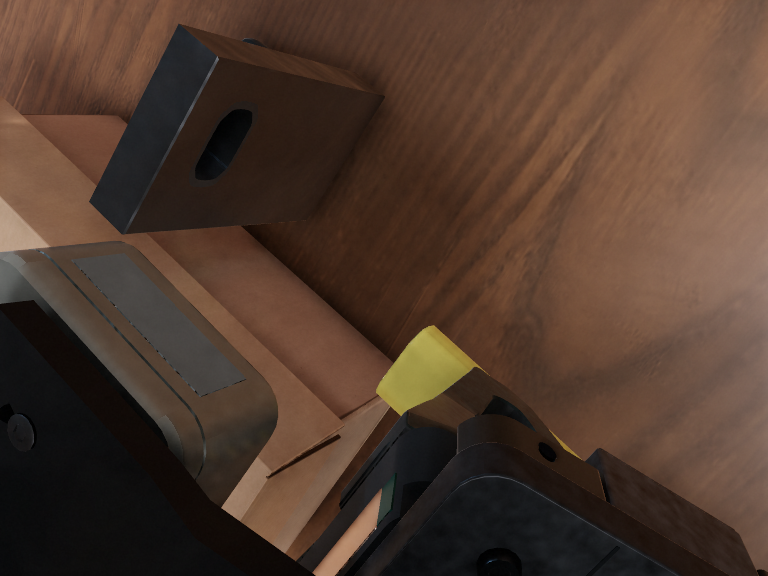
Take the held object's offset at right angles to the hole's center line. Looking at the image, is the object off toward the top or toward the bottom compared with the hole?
It's off toward the bottom of the image.

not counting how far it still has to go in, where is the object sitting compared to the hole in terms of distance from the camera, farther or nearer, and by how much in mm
nearer, 5.4 mm
